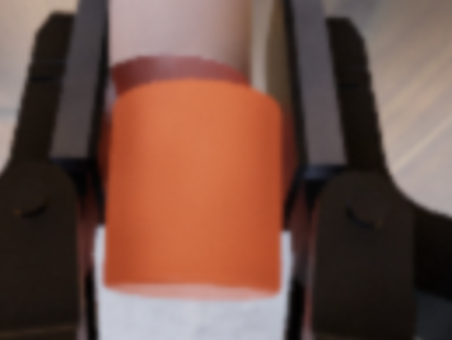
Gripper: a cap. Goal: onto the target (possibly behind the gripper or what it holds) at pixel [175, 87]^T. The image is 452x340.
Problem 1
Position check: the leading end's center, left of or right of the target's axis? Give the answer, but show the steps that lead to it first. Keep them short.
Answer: Leading end at (196, 113), target at (175, 87)
Gap along the axis ≈ 3.1 mm
Pushed straight on, it lands at (197, 95)
Its miss has a component of 21.8 px right
Scale that way ≈ 6.18 px/mm
Offset = 21.8 / 6.18 = 3.5 mm
So: Right
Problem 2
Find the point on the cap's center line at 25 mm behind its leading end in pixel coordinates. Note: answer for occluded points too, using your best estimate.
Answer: (191, 268)
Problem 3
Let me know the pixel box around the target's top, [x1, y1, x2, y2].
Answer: [100, 54, 251, 114]
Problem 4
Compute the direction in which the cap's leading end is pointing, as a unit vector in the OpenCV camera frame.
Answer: [0.04, -0.95, 0.31]
